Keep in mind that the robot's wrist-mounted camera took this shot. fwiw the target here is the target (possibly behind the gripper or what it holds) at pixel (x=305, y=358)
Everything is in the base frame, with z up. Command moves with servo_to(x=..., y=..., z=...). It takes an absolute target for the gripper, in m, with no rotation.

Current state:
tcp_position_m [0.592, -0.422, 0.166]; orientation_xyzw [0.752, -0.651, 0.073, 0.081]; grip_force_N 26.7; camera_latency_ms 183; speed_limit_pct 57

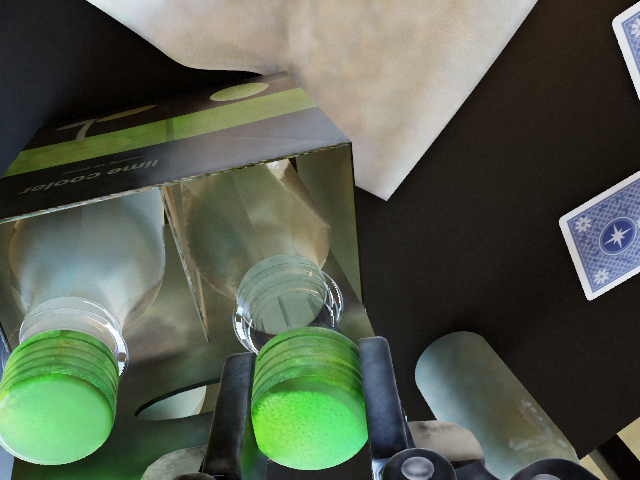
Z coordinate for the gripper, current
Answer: 0.166
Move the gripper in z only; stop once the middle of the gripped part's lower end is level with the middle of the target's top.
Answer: servo_to(x=0.592, y=-0.422, z=0.161)
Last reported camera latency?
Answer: 183 ms
